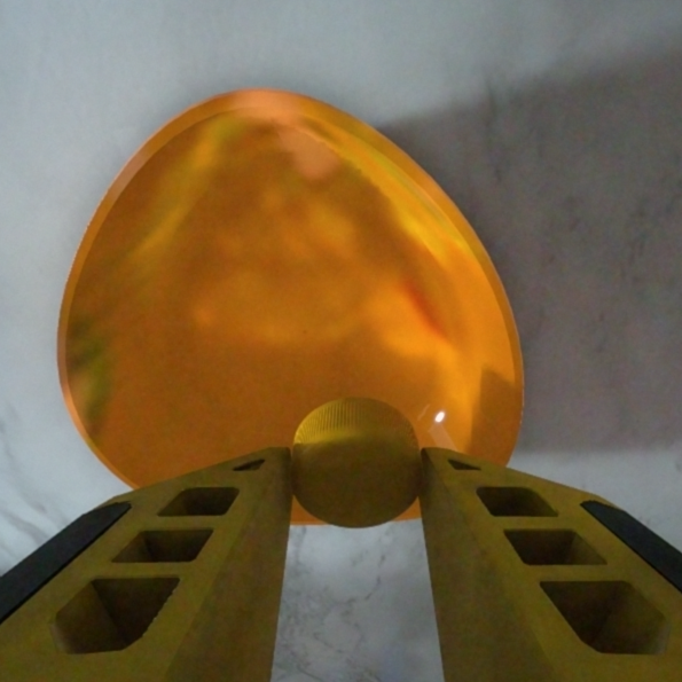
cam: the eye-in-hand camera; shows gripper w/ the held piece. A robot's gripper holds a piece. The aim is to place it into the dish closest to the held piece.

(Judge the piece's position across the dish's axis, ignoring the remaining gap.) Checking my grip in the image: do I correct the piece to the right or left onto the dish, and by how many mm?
Left, 13.9 mm

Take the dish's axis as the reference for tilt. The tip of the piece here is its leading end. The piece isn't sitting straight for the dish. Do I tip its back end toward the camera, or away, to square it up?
Away

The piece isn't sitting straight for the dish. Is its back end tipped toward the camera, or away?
Toward

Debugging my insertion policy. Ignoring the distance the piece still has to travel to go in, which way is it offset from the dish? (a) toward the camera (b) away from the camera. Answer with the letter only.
b

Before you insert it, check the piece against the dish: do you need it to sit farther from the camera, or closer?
Closer

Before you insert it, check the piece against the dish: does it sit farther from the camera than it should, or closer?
Farther
